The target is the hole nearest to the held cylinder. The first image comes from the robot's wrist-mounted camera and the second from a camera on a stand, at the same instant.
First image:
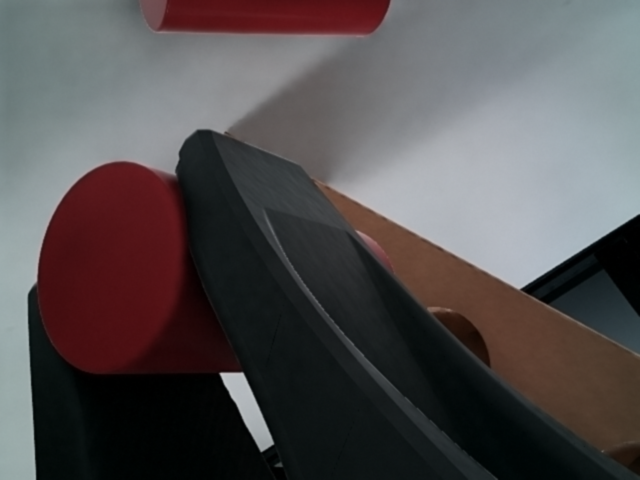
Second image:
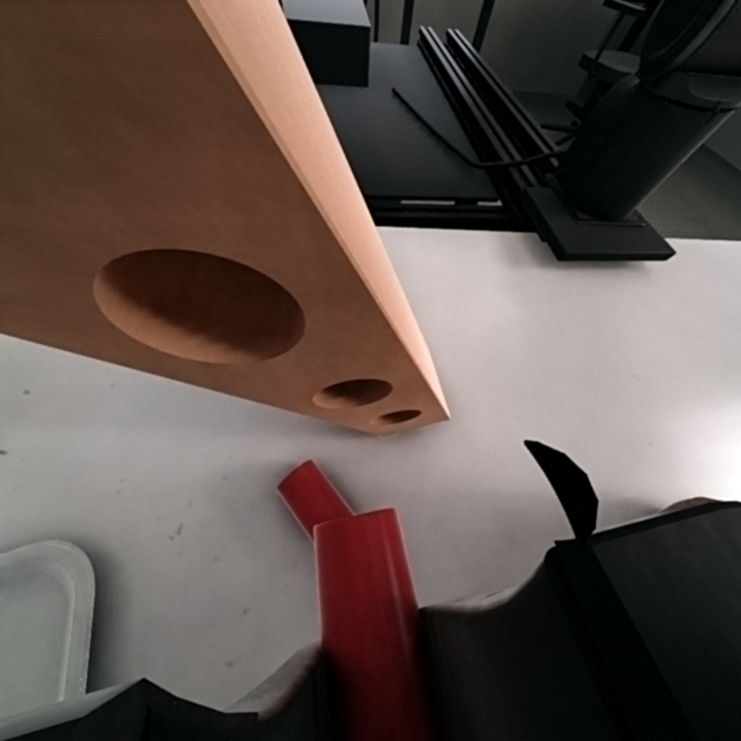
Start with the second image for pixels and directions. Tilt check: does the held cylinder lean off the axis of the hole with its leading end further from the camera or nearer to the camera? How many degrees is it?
7° further

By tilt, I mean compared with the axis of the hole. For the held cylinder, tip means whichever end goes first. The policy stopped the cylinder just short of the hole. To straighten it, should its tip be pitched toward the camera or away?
Its tip should be pitched toward the camera.

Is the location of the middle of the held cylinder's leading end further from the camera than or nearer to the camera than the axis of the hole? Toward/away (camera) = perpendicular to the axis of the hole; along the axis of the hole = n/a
Further

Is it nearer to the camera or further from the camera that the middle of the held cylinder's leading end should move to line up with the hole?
Nearer

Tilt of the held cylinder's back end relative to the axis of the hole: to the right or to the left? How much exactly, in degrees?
1° right
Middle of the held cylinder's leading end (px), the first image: (335, 298)
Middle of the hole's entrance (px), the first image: (429, 370)
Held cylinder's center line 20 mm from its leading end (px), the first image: (262, 288)
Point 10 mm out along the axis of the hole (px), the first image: (405, 365)
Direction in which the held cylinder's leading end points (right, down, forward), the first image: [0.55, 0.15, 0.82]
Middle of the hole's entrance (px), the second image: (353, 395)
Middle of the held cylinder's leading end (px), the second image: (355, 516)
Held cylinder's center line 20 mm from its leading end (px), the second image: (369, 609)
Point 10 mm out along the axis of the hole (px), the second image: (358, 426)
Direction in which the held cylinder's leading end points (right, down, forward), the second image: [-0.20, -0.83, 0.52]
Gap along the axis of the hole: 34 mm
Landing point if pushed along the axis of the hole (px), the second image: (341, 404)
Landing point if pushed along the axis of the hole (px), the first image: (429, 329)

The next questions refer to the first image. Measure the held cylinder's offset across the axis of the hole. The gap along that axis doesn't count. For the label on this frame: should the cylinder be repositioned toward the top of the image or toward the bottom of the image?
Bottom

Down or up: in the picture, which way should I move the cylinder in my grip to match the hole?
down

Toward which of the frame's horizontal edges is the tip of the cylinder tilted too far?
Toward the top edge

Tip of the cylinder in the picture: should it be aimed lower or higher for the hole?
lower

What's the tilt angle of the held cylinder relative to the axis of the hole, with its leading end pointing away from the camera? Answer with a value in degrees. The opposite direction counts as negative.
4

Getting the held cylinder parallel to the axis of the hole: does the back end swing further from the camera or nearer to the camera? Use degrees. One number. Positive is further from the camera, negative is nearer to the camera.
4
